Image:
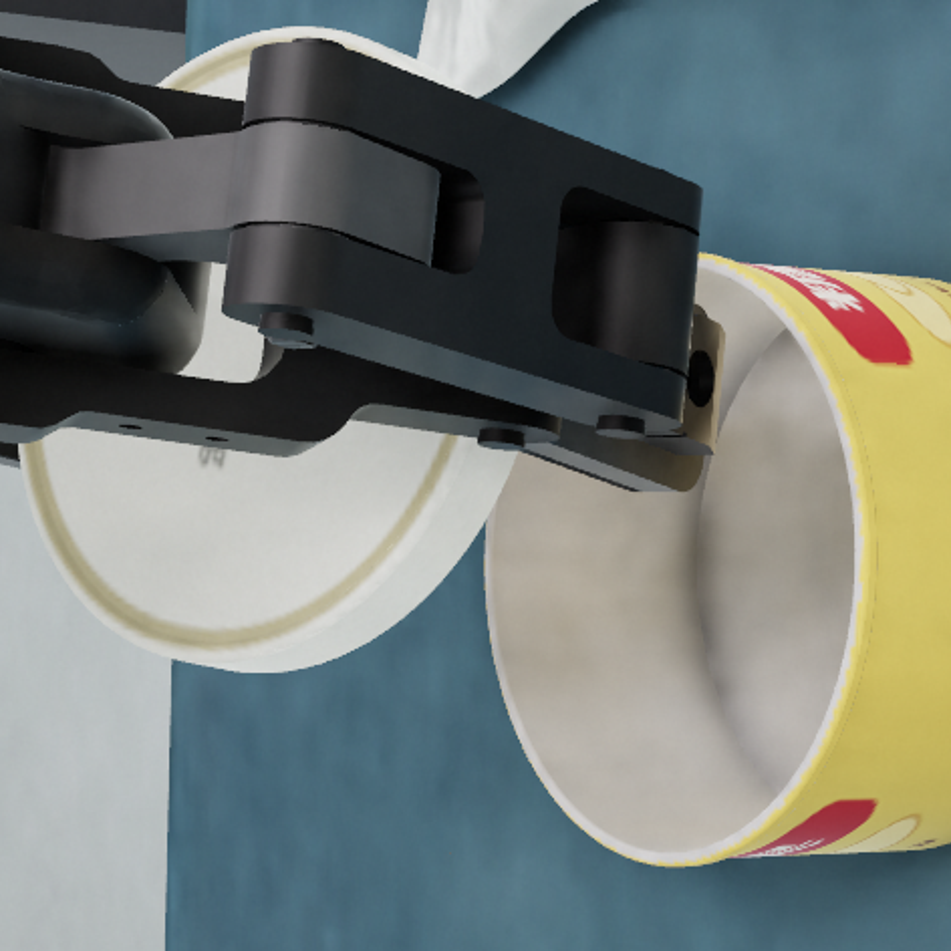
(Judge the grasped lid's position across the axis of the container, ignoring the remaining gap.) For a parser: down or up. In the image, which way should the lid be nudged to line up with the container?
down
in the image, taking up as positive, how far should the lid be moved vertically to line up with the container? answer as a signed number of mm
-22.0 mm
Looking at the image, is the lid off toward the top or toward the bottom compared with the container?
It's off toward the top of the image.
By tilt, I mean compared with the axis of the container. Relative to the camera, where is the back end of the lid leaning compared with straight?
Toward the camera
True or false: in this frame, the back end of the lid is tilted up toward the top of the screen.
True
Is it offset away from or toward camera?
Away
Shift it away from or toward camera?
Toward
